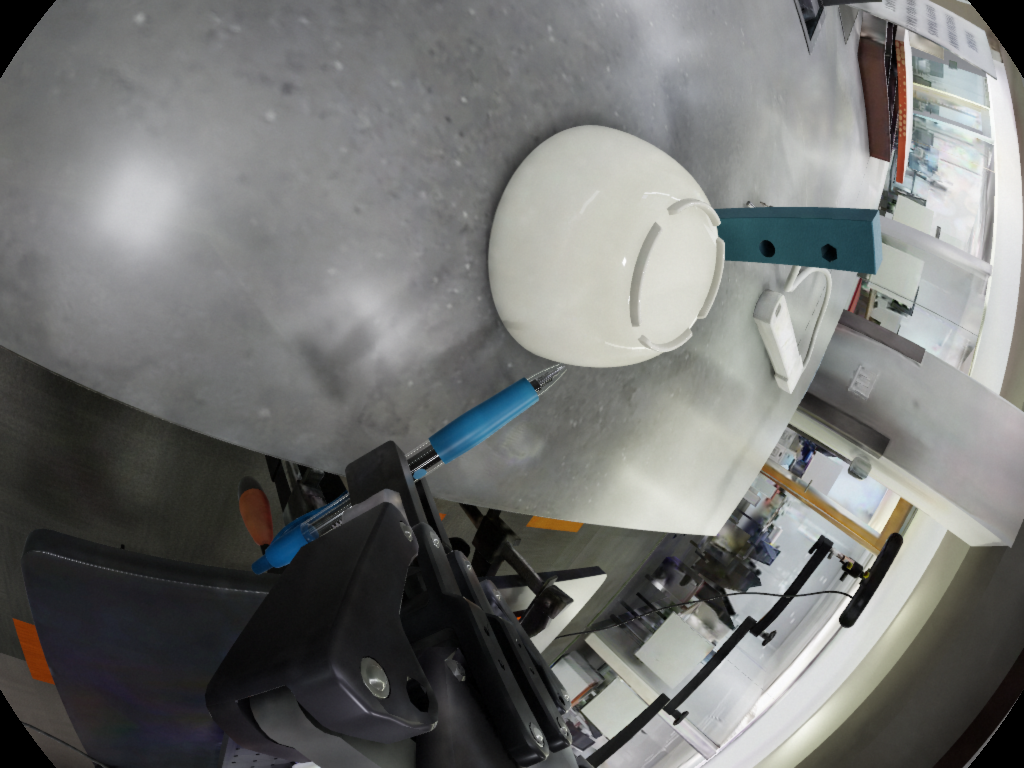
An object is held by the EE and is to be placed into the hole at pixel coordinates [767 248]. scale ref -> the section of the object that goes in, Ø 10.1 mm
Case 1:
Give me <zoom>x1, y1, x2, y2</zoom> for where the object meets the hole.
<zoom>410, 80, 890, 560</zoom>
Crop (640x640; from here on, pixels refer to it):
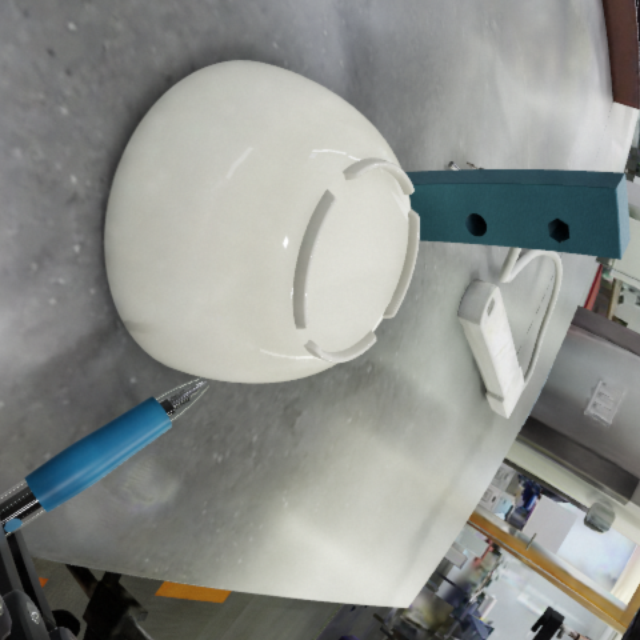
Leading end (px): (205, 382)
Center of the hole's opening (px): (476, 225)
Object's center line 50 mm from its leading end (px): (49, 485)
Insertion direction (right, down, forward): [0.78, -0.54, 0.30]
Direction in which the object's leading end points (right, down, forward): [0.83, -0.54, 0.15]
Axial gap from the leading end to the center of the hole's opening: 153 mm
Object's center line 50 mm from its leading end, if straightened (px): (53, 490)
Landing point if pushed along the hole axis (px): (459, 196)
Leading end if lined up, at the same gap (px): (232, 425)
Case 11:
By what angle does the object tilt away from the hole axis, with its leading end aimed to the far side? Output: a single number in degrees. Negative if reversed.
-9
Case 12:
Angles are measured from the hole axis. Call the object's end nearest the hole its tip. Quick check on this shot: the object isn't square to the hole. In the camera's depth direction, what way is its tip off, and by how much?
Toward the camera, 9°
